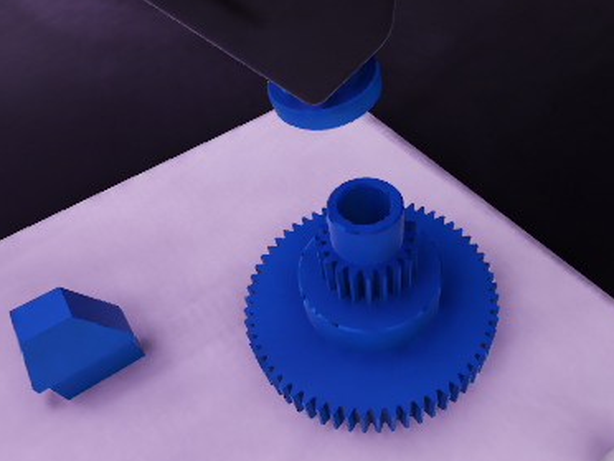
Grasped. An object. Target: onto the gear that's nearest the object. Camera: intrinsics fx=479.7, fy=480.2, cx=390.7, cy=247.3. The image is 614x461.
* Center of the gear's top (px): x=364, y=203
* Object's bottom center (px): x=328, y=94
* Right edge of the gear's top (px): x=404, y=199
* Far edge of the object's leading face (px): x=325, y=61
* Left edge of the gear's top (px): x=325, y=206
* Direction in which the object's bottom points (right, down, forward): [0.13, 0.56, 0.82]
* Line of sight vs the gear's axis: 42.4°
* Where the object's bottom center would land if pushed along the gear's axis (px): x=346, y=239

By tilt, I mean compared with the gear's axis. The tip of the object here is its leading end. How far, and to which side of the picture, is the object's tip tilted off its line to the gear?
7.5° to the right

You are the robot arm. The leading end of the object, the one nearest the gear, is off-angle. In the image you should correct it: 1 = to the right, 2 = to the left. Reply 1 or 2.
2

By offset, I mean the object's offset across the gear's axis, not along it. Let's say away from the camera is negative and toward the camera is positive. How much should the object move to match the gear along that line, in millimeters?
-8.5 mm

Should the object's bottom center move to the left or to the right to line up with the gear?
Right

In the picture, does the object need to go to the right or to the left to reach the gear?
It needs to go to the right.
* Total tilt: 7.8°
